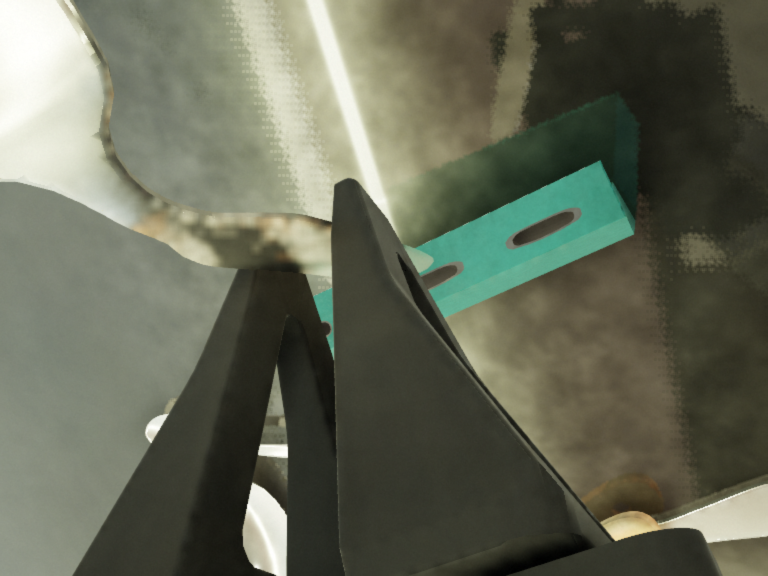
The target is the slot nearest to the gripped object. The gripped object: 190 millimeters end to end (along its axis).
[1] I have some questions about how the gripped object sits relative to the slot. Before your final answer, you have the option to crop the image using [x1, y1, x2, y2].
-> [370, 230, 470, 330]
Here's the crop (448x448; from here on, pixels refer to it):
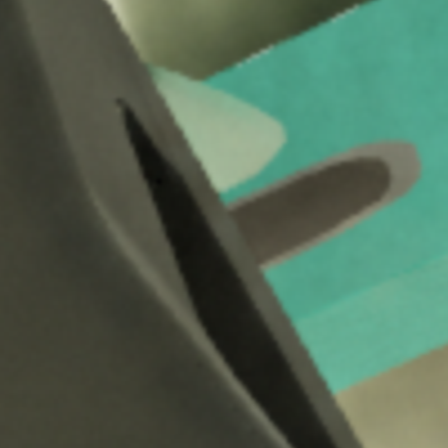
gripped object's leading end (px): [214, 185]
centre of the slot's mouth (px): [264, 228]
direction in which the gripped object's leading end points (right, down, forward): [0.33, 0.05, 0.94]
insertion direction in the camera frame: [0.34, 0.05, 0.94]
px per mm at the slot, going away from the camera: 17.1
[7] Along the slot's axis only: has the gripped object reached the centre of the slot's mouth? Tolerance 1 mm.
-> no
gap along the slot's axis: 10.0 mm
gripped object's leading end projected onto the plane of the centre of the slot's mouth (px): [268, 197]
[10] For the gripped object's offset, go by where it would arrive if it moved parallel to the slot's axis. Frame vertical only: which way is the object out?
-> Toward the top
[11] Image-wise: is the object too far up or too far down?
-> Too far up
